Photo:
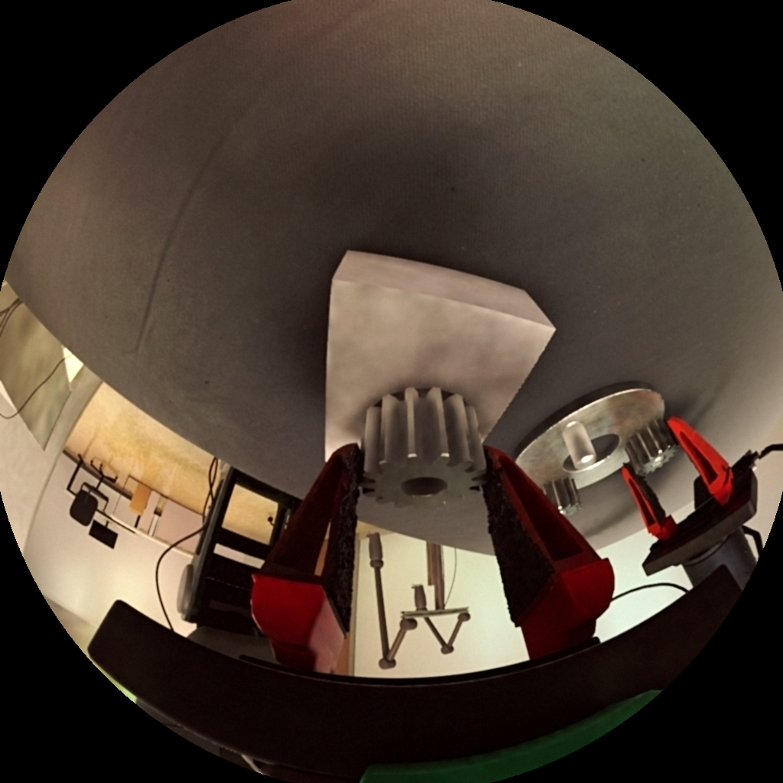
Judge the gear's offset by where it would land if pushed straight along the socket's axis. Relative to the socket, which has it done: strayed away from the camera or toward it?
toward
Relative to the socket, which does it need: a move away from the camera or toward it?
away
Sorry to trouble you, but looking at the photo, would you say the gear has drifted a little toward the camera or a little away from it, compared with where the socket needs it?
toward
